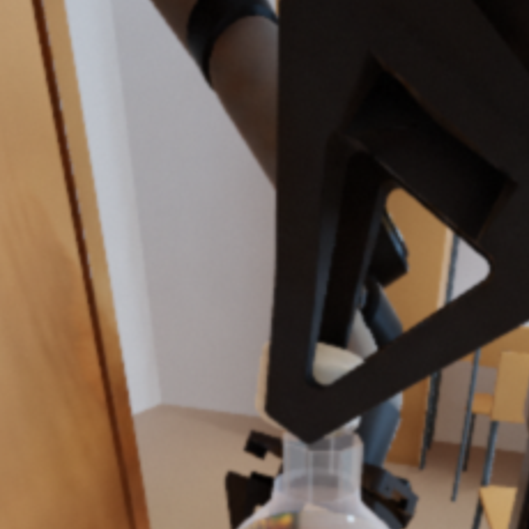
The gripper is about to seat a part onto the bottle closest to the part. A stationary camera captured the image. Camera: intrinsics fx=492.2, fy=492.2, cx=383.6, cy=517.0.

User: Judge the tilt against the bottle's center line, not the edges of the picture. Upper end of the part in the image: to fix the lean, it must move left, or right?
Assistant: left
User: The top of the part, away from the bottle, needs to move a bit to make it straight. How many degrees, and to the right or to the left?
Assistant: 7.6° to the left
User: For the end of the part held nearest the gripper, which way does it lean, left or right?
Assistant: right
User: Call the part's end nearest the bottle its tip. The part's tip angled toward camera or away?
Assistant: away
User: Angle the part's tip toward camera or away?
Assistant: toward
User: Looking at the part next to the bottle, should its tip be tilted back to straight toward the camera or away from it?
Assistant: Its tip should be tilted back toward the camera.
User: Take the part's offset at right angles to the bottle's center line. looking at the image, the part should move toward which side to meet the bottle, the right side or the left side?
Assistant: the right side
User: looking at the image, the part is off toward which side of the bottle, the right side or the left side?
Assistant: the left side
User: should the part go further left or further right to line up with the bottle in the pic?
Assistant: further right
